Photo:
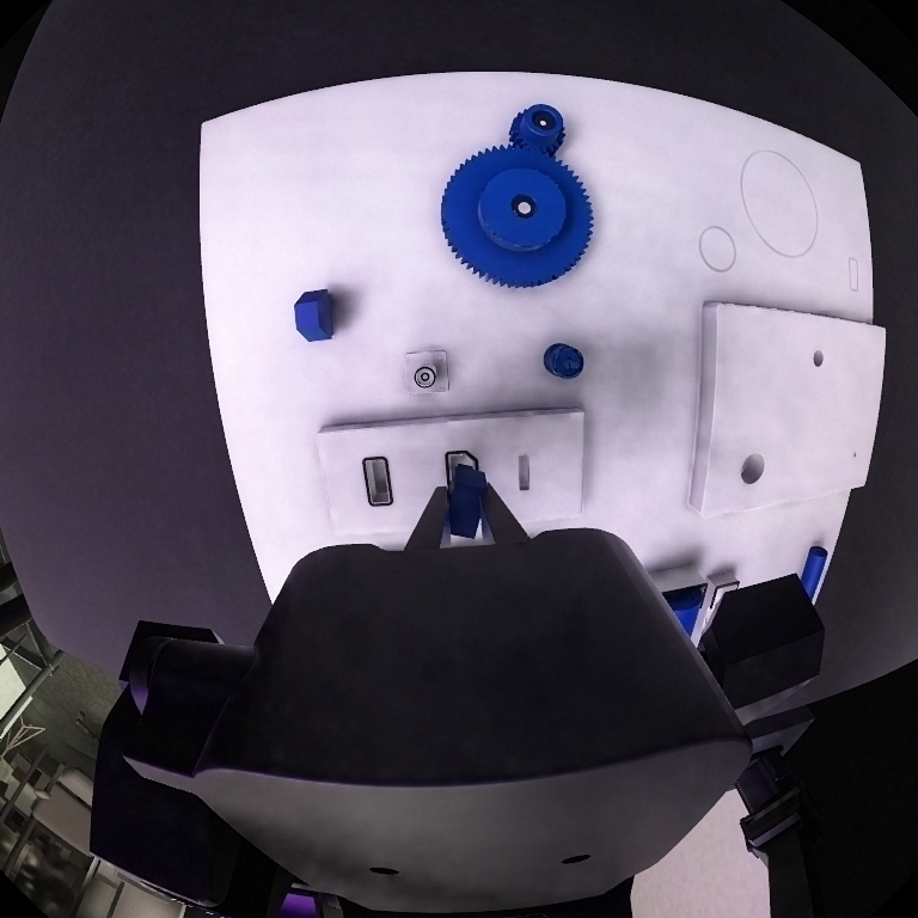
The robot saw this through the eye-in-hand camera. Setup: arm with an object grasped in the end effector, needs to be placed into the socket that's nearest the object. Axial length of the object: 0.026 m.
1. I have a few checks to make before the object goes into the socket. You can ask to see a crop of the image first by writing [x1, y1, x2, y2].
[400, 430, 520, 550]
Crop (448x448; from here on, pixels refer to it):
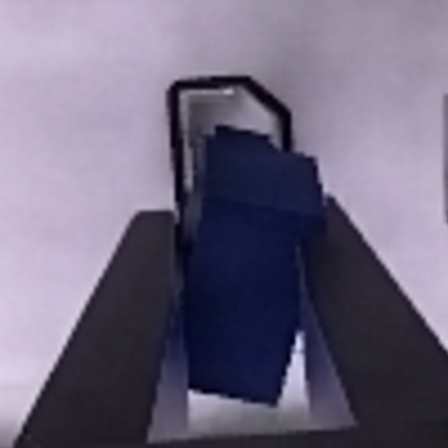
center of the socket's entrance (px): (234, 168)
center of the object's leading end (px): (233, 198)
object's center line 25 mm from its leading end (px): (242, 299)
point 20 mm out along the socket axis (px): (241, 237)
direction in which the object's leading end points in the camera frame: [-0.02, -0.34, 0.94]
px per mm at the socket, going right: 8.7
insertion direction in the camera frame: [-0.03, -0.32, 0.95]
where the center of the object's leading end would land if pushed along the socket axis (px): (231, 176)
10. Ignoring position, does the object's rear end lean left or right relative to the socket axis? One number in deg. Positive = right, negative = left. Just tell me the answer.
-1
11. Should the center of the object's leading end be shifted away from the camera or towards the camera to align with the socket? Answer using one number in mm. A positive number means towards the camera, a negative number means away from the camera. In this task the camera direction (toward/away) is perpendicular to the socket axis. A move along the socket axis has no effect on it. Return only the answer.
1
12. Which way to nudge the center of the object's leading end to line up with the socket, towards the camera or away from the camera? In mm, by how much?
towards, 1 mm
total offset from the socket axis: 1 mm
